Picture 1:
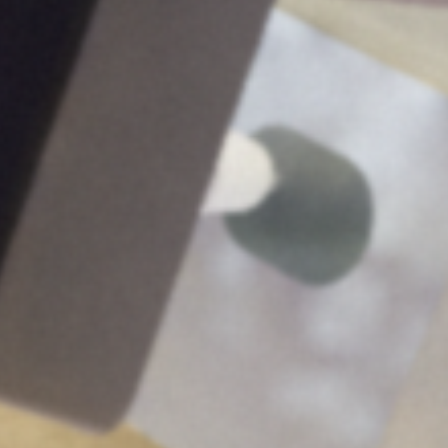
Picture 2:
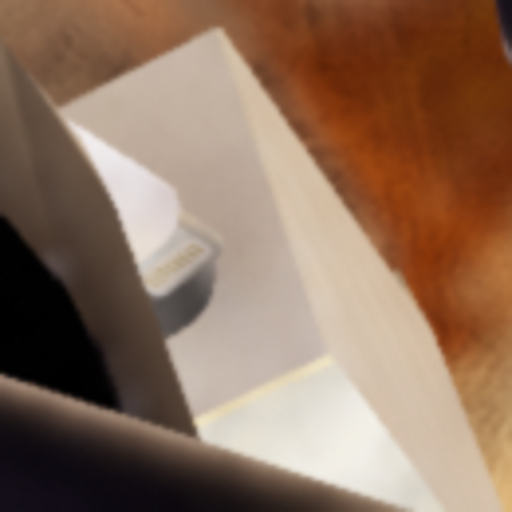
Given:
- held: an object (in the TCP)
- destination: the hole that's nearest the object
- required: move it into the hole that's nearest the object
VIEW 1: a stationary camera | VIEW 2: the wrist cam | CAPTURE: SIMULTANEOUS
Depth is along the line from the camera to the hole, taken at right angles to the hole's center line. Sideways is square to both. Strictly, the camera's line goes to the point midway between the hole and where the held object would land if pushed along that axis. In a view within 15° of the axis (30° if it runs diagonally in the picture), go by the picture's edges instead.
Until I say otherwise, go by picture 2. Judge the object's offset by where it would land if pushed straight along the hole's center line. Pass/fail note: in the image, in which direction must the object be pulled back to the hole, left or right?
Left

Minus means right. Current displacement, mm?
-5 mm

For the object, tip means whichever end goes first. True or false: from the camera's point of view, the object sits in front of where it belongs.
True

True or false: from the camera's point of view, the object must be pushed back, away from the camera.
True

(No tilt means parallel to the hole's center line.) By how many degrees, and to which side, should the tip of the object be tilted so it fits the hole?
15° to the left

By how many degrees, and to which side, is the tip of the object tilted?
15° to the right
